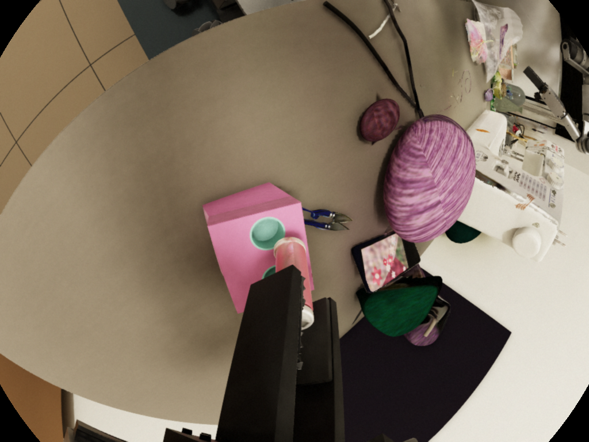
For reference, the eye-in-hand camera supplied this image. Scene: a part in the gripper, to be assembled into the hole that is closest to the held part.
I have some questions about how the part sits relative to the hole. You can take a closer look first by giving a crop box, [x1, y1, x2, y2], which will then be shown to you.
[230, 180, 340, 290]
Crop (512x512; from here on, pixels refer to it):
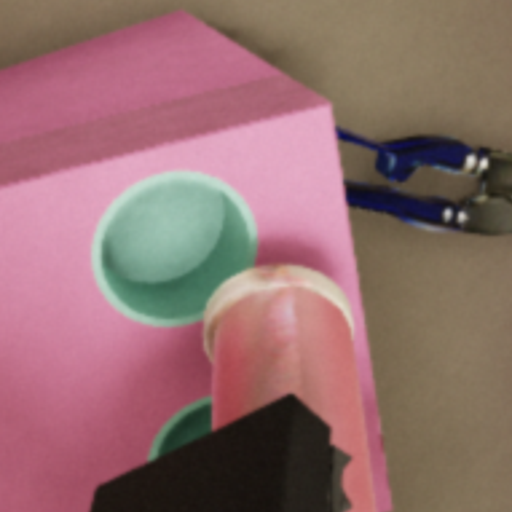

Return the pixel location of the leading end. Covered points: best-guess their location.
x=277, y=319

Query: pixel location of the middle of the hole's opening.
x=176, y=250

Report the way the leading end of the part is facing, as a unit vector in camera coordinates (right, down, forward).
[-0.05, -0.53, 0.84]

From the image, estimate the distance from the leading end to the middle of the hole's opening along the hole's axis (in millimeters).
15 mm

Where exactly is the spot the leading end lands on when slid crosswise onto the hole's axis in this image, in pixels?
x=198, y=287

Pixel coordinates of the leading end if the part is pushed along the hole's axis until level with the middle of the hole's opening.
x=249, y=281

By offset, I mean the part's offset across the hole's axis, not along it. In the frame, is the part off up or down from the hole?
down

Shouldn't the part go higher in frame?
Yes

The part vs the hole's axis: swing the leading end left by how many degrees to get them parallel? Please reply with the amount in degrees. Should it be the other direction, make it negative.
15

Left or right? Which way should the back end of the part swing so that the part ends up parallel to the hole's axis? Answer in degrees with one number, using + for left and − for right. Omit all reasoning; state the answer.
-15

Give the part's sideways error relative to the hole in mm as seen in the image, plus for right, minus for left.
+11 mm

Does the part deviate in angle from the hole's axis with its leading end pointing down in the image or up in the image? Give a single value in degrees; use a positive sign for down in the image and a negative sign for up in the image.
-15

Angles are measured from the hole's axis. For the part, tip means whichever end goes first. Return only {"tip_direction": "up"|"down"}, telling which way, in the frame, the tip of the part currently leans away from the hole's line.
{"tip_direction": "up"}

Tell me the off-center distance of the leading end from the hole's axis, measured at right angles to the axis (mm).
13 mm
